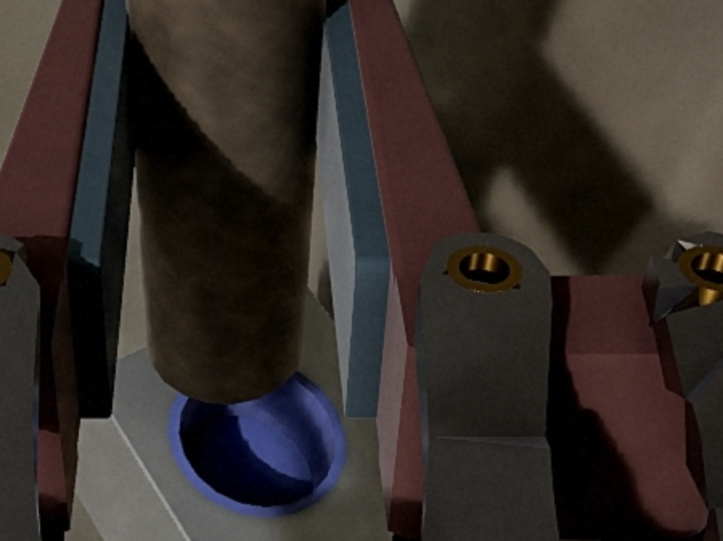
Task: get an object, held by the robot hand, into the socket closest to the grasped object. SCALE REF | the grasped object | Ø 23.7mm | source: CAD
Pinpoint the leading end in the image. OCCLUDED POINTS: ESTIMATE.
[225, 347]
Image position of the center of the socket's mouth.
[257, 434]
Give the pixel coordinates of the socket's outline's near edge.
[235, 501]
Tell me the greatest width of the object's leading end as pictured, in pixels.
152 px
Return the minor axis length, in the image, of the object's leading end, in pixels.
120 px
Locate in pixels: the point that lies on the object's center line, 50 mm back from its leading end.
[225, 104]
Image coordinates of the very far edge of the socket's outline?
[278, 371]
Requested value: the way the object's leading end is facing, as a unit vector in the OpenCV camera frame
[0.02, 0.67, 0.74]
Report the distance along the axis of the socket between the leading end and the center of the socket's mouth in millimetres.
17.9 mm
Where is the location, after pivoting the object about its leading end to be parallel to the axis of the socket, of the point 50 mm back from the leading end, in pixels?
[295, 126]
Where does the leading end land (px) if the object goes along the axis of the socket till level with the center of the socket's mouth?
[206, 407]
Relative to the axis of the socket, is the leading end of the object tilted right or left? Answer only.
right
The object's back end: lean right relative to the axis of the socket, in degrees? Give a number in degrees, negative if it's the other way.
-10
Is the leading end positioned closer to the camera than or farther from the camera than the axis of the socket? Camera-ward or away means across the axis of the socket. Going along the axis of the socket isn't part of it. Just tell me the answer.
farther
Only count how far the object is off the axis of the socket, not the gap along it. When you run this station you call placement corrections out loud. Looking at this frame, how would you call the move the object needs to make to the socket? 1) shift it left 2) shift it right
2
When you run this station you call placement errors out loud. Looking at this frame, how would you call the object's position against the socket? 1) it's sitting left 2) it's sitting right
1
